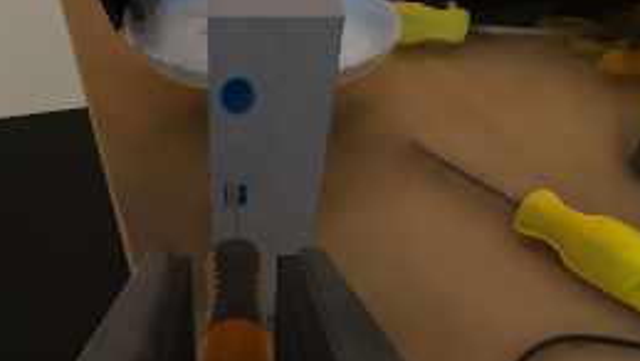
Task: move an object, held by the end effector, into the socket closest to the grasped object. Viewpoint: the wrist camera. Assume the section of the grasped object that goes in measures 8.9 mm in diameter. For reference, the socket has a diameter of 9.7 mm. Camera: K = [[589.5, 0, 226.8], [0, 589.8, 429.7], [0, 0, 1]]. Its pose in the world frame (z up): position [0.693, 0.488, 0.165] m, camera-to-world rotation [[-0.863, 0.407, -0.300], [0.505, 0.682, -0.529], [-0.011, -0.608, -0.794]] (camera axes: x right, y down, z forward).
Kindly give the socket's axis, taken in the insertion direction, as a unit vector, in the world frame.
[-0.49, -0.87, 0.00]

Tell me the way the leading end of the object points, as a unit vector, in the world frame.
[-0.50, -0.86, -0.12]

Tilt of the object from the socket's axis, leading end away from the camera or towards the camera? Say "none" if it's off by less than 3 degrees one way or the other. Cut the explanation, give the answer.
Away

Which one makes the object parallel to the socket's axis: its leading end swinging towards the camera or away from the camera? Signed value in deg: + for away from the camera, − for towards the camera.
-7

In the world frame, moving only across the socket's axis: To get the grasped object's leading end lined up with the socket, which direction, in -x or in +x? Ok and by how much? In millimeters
1.9 mm -x

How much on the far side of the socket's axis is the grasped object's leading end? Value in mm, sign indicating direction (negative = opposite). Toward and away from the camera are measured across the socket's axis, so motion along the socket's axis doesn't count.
8.1

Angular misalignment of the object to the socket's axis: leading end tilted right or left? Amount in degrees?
1 degree right

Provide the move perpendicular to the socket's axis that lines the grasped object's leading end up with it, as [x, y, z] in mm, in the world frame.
[-1.9, 1.0, 8.2]
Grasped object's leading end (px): (233, 184)
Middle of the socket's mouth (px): (237, 96)
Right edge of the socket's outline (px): (254, 95)
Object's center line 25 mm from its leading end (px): (234, 227)
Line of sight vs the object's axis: 23 degrees
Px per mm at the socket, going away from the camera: 3.6
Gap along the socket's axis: 34.1 mm
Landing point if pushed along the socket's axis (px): (230, 124)
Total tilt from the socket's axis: 7 degrees
